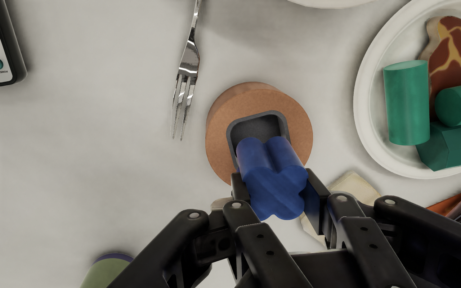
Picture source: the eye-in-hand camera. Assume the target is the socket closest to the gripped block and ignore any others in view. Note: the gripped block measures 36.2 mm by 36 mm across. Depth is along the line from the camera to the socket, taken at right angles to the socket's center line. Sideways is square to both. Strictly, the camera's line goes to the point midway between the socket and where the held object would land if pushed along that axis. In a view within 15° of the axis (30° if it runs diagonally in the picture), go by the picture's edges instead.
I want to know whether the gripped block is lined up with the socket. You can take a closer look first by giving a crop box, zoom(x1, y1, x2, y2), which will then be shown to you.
zoom(210, 80, 350, 220)
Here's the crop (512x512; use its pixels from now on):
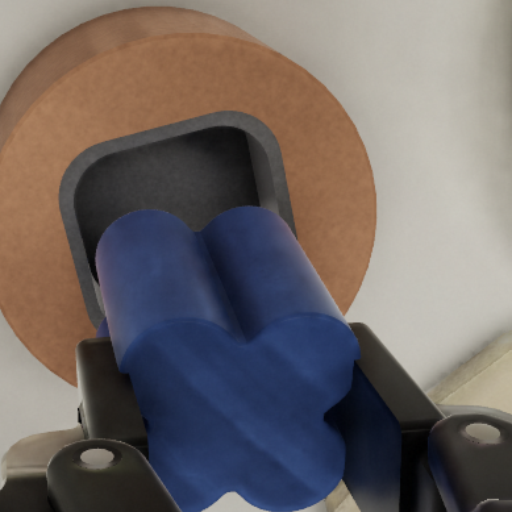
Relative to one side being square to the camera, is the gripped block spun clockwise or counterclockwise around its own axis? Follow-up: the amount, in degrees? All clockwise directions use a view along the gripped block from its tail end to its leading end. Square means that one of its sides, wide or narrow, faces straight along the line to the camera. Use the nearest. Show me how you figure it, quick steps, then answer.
Across its leading end, its midline runs from [94, 299] to [288, 292]
Square to the camera, that would run from [100, 329] to [285, 262]
So it's rolled about 20° clockwise
Answer: 20 degrees clockwise
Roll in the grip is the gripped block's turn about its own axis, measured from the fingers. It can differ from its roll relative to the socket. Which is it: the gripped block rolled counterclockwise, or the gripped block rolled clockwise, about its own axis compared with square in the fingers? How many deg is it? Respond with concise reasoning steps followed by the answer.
Across its leading end, its midline runs from [94, 299] to [288, 292]
Square in the fingers, that would run from [94, 302] to [289, 290]
So it's rolled about 2° clockwise
Answer: 2 degrees clockwise
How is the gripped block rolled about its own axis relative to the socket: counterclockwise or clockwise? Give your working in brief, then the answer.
Across its leading end, its midline runs from [94, 299] to [288, 292]
Matched to the socket, that would run from [97, 320] to [288, 272]
So it's rolled about 14° clockwise
Answer: Clockwise
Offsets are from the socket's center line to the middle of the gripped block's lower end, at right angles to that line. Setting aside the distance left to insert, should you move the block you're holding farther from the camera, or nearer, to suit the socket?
Nearer
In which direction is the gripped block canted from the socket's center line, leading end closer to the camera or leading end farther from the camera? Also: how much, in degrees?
6 degrees closer
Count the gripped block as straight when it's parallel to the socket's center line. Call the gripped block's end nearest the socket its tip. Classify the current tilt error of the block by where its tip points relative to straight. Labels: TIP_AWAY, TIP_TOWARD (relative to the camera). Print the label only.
TIP_TOWARD
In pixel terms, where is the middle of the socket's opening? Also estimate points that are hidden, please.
[182, 233]
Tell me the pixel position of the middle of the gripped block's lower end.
[192, 296]
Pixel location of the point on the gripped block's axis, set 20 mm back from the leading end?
[213, 354]
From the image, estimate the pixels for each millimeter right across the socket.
5.3
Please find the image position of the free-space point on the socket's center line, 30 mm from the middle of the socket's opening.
[213, 293]
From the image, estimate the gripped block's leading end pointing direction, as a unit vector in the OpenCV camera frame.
[-0.08, -0.43, 0.90]
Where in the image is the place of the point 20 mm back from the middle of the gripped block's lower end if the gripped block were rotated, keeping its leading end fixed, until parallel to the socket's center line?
[213, 342]
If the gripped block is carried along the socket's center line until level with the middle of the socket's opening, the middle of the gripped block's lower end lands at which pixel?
[182, 275]
